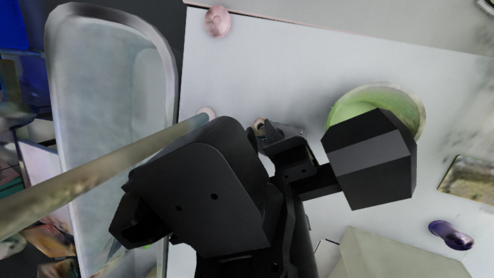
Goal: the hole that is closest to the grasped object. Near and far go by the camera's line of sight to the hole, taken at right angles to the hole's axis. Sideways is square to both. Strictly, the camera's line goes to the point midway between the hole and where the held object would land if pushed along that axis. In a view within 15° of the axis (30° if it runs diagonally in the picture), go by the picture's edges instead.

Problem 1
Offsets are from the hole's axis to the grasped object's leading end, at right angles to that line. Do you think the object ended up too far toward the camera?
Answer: No
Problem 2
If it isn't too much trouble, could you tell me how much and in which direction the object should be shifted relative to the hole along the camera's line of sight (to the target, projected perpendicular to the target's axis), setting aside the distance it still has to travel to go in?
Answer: 15 mm toward the camera
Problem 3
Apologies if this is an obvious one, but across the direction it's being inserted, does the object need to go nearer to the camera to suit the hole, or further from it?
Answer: nearer
